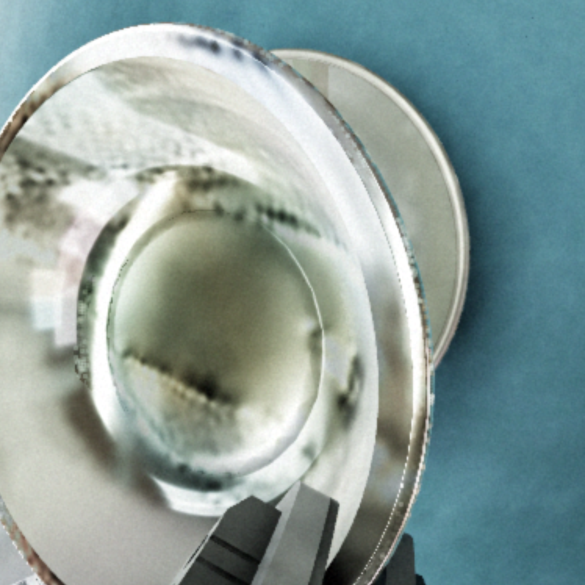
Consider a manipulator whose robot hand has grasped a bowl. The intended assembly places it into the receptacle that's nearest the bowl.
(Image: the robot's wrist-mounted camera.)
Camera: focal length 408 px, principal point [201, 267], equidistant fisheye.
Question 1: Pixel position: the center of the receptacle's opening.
[254, 251]

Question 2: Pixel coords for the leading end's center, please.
[195, 344]

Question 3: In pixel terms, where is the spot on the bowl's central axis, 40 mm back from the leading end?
[66, 361]

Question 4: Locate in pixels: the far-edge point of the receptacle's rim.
[138, 287]

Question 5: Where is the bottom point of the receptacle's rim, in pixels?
[295, 436]

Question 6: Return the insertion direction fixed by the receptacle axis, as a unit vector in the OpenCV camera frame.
[0.68, -0.10, 0.72]

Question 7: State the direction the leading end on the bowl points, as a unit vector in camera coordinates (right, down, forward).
[0.62, 0.05, 0.78]

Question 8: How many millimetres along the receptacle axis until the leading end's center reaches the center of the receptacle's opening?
35 mm

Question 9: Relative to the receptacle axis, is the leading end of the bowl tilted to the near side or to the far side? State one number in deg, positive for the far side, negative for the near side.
7

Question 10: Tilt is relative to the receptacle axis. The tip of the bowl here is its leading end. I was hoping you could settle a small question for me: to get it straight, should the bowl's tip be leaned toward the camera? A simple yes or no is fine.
Yes

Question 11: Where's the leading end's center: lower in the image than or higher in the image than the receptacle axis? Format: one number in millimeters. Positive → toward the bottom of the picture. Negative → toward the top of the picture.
23

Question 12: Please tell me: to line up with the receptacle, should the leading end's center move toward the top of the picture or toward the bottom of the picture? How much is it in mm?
Up, 23 mm

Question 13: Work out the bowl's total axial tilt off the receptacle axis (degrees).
10 degrees
